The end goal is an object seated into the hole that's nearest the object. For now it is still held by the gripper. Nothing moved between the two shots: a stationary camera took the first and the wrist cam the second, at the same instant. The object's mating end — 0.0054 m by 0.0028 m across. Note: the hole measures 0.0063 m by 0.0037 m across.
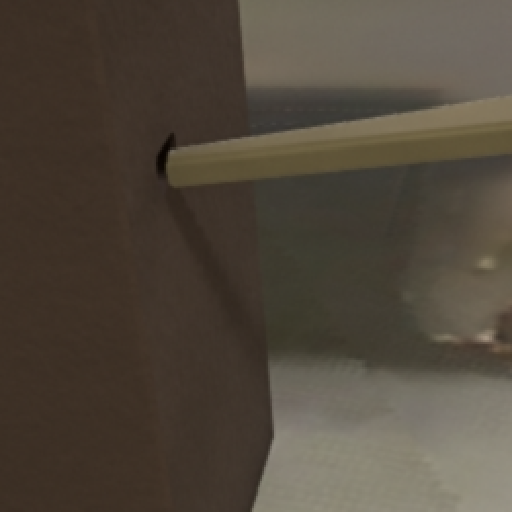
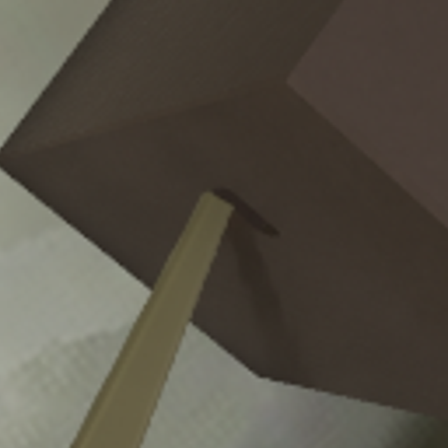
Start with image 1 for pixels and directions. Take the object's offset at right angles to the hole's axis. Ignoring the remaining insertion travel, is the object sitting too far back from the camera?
No.
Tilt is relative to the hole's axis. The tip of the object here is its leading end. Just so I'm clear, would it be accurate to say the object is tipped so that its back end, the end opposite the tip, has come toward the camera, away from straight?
No
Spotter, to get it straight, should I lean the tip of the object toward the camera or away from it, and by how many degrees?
Away from the camera, 8°
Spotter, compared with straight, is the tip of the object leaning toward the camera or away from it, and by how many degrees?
Toward the camera, 8°
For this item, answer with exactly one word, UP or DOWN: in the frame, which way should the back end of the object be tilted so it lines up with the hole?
DOWN
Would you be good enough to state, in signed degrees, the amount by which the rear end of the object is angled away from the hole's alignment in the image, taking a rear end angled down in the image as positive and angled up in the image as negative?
-8°
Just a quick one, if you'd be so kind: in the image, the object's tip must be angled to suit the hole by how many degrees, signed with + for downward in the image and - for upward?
-8°
